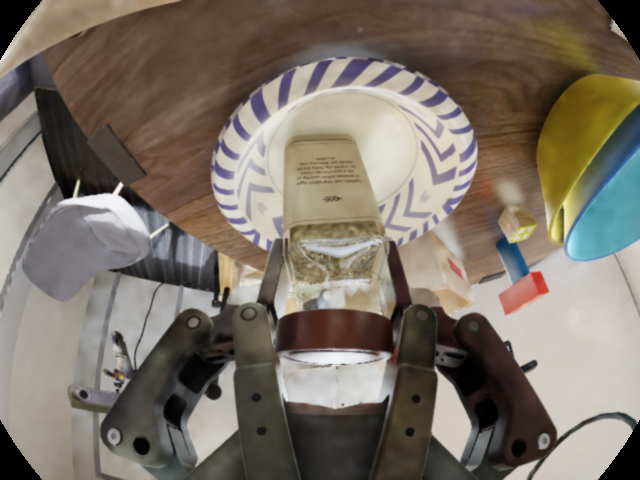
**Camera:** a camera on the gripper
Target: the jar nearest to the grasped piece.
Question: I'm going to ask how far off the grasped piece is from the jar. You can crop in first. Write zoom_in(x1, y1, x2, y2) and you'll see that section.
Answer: zoom_in(240, 230, 440, 430)
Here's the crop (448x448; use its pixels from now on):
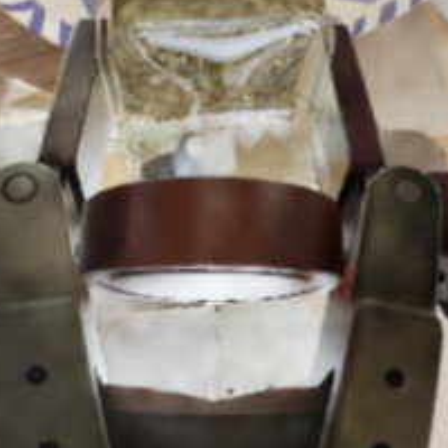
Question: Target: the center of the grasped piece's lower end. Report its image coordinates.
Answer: (211, 217)
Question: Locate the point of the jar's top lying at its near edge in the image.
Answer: (227, 170)
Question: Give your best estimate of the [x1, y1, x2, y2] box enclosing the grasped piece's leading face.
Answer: [82, 174, 340, 244]
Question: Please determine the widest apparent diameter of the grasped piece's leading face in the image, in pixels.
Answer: 257 px
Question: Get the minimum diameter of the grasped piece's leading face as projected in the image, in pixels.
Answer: 70 px
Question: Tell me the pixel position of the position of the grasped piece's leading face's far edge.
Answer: (216, 244)
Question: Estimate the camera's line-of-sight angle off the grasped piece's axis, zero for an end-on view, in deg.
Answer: 75°
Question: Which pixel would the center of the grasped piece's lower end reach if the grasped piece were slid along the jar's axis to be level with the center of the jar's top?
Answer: (209, 196)
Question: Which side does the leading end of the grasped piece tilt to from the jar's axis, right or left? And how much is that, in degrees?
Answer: Right, 7°
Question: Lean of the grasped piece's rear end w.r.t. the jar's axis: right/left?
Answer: Left
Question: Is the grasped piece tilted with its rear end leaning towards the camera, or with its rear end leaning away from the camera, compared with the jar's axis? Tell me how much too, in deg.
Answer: Towards, 1°
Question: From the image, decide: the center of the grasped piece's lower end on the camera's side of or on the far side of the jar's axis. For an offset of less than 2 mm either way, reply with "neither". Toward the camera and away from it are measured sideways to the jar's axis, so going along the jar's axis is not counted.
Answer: Camera's side
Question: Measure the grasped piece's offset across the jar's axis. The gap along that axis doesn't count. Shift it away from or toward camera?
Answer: Away
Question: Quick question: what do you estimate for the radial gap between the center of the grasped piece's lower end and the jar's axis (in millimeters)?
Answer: 7.1 mm
